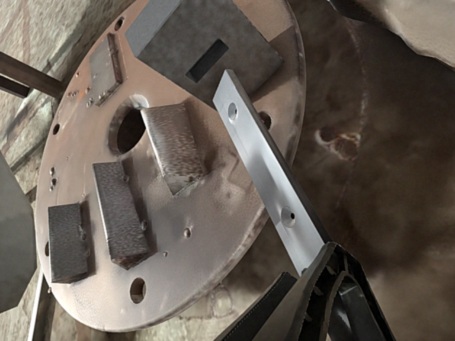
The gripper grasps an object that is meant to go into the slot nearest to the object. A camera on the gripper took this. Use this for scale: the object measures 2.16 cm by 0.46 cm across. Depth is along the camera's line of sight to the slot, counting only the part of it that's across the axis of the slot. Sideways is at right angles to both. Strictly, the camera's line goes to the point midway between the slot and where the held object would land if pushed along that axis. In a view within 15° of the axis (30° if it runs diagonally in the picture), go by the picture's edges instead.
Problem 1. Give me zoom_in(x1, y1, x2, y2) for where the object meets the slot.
zoom_in(160, 0, 350, 190)
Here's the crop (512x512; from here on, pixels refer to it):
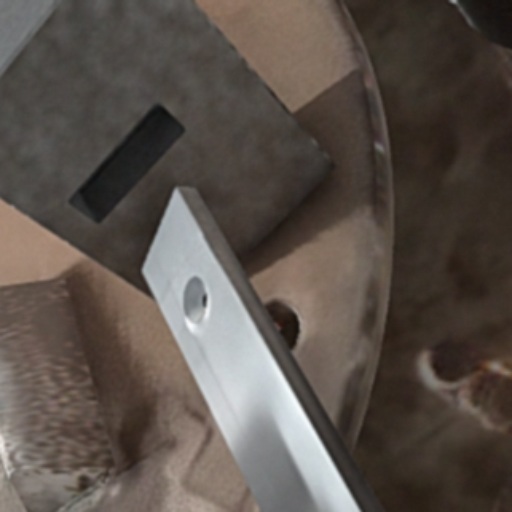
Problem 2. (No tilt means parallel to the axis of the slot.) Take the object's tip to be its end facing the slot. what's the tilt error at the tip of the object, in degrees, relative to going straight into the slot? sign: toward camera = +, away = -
+3°
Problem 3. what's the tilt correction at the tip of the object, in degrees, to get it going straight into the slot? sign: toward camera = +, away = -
-3°
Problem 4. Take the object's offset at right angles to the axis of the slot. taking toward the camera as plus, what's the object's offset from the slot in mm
-9.1 mm
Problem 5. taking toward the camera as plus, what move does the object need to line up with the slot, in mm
+9.1 mm
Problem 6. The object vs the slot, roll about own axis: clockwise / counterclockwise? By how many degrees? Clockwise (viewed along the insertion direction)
30° counterclockwise
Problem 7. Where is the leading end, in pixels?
[167, 229]
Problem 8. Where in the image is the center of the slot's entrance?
[126, 165]
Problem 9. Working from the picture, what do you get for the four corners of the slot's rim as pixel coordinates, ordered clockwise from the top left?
[157, 100], [187, 129], [98, 225], [66, 202]
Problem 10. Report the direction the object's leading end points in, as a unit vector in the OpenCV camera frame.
[-0.36, -0.78, 0.51]
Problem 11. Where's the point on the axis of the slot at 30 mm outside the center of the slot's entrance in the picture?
[184, 252]
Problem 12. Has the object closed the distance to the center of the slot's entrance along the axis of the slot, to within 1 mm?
No
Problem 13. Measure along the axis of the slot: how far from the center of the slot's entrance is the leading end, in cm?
1.24 cm
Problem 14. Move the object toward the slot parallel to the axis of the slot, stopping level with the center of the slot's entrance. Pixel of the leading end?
[144, 196]
